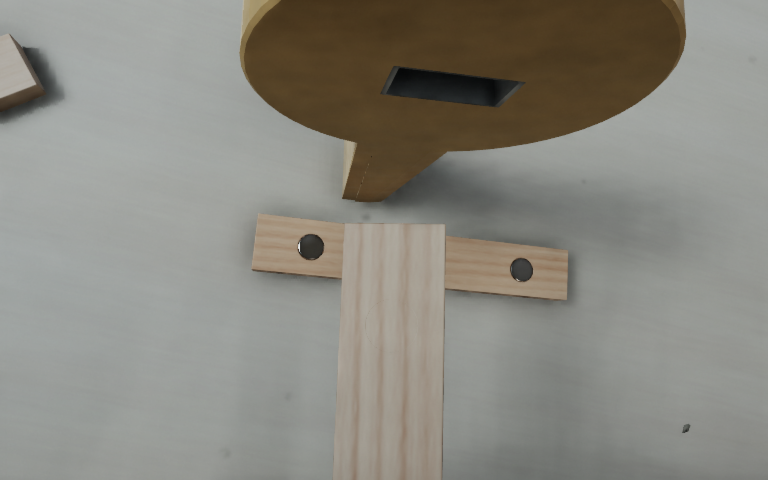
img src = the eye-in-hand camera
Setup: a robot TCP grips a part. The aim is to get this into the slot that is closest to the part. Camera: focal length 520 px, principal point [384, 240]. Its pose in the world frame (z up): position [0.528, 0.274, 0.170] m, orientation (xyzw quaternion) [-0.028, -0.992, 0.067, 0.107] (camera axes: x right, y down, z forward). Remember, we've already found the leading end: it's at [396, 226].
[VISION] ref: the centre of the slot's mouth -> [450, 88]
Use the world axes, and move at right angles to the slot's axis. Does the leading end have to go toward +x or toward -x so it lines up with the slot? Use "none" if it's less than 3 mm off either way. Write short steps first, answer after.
Move to the right ≈ 9.0 mm, along [-0.96, 0.09, 0.27]
Move further from the camera ≈ -8.0 mm, along [-0.27, 0.03, -0.96]
x: 9.0 × -0.96 + -8.0 × -0.27 = -6.5 mm
So: -x
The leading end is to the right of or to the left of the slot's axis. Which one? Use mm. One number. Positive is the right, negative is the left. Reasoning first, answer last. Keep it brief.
Leading end at [396, 226], slot at [450, 88]
Gap along the axis ≈ 22.2 mm
Pushed straight in, it lands at [399, 107]
Its miss has a component of 51.2 px to the left
Scale that way ≈ 5.71 px/mm
Offset = 51.2 / 5.71 = 9.0 mm
So: -9.0
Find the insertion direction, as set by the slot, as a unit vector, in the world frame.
[-0.10, -1.00, 0.00]
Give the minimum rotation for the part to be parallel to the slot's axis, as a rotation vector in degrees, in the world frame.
[-1, 0, 1]
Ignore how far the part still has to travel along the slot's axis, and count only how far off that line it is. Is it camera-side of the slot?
No.
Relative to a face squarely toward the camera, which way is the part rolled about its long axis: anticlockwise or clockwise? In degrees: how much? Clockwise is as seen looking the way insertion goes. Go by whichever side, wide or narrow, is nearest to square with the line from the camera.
anticlockwise, 5 deg
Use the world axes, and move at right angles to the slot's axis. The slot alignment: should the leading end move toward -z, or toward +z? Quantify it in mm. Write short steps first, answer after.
Move to the right ≈ 9.0 mm, along [-0.96, 0.09, 0.27]
Move further from the camera ≈ -8.0 mm, along [-0.27, 0.03, -0.96]
z: 9.0 × 0.27 + -8.0 × -0.96 = 10.1 mm
So: +z, 10.1 mm
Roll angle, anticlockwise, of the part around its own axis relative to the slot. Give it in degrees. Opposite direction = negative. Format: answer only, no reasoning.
18
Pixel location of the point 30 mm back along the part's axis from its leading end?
[390, 401]
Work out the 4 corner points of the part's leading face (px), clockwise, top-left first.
[344, 221], [446, 223], [445, 231], [351, 229]
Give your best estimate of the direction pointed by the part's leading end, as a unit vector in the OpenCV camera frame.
[0.04, -0.99, 0.16]
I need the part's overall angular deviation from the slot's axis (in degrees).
1 deg
